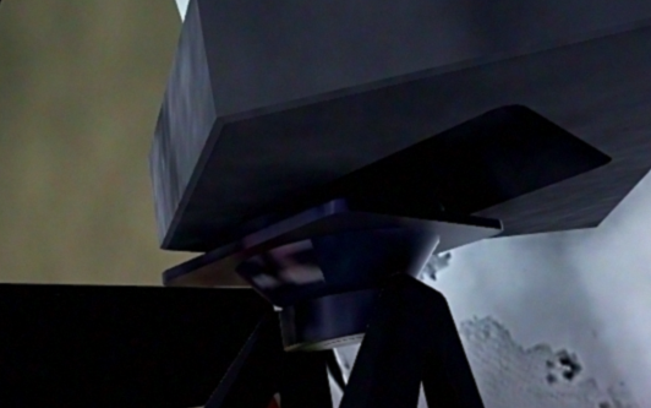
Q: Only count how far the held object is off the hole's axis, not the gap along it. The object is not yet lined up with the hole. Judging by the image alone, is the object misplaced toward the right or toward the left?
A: Toward the left
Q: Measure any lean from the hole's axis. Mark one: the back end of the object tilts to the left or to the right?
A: left
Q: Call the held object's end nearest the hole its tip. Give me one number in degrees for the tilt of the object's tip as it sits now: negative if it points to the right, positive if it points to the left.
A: -1.8°
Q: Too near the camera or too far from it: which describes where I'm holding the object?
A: Too far from it.
